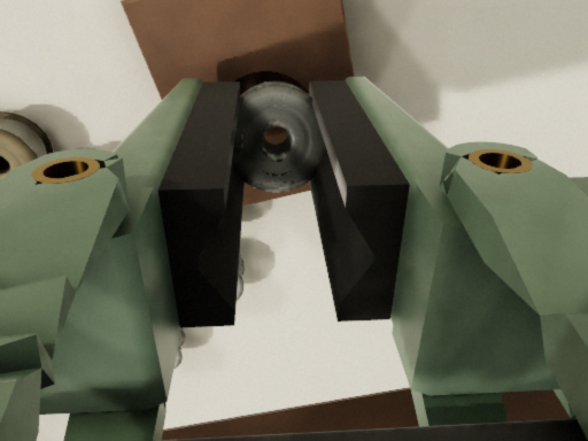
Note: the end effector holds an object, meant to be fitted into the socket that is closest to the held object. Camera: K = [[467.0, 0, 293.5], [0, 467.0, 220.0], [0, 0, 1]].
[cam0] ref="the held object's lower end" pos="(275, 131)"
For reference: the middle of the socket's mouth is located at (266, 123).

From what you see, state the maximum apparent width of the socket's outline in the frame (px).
104 px
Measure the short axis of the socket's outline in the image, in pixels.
97 px
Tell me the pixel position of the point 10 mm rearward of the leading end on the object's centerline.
(276, 139)
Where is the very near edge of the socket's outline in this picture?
(262, 71)
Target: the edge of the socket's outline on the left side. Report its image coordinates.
(214, 126)
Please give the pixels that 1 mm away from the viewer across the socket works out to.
3.9
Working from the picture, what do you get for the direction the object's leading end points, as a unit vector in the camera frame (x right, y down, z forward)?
[-0.06, -0.34, 0.94]
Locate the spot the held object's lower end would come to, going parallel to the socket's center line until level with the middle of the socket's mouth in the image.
(274, 120)
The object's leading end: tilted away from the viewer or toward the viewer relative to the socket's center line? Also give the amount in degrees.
away, 16°
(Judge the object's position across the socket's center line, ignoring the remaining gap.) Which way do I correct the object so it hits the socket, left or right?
left
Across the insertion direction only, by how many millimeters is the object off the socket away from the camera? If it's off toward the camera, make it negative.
-0.7 mm
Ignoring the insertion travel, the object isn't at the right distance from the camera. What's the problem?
It's too close to the camera.
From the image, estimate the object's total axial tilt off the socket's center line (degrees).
16°
